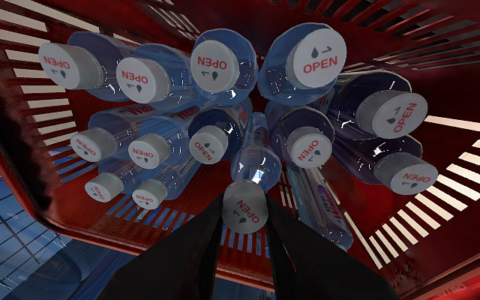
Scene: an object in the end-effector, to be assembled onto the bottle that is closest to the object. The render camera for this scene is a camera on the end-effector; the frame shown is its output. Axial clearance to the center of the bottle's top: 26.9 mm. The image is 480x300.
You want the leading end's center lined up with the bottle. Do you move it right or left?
right
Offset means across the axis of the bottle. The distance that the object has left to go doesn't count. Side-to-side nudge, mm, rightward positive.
8.1 mm
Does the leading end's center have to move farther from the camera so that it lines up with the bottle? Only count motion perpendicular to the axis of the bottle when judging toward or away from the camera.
yes
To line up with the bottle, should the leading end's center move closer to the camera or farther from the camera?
farther
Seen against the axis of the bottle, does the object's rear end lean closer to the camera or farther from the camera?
closer
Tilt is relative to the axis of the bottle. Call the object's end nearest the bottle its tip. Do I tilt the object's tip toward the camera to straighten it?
Yes.
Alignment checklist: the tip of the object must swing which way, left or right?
right
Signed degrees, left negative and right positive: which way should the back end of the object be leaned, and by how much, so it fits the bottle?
-6°
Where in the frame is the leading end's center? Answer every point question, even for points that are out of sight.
(244, 198)
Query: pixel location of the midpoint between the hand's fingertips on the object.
(244, 199)
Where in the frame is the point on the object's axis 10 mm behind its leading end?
(244, 205)
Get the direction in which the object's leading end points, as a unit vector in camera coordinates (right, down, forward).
[0.01, -0.22, 0.98]
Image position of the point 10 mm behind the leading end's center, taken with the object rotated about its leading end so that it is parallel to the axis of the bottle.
(243, 208)
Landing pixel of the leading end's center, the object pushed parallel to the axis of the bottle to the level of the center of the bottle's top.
(247, 177)
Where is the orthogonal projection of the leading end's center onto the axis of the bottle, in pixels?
(253, 210)
